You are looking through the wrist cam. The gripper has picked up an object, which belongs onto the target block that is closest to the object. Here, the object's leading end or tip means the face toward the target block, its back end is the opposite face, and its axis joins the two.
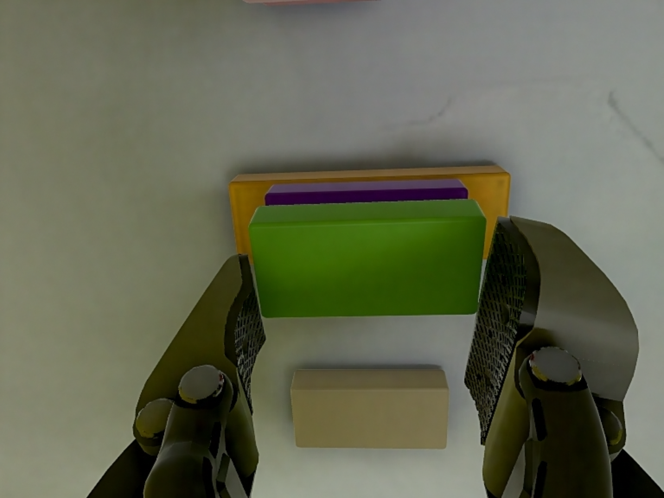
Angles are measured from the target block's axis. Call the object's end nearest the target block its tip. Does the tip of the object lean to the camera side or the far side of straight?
It leans to the camera side, by 7°.
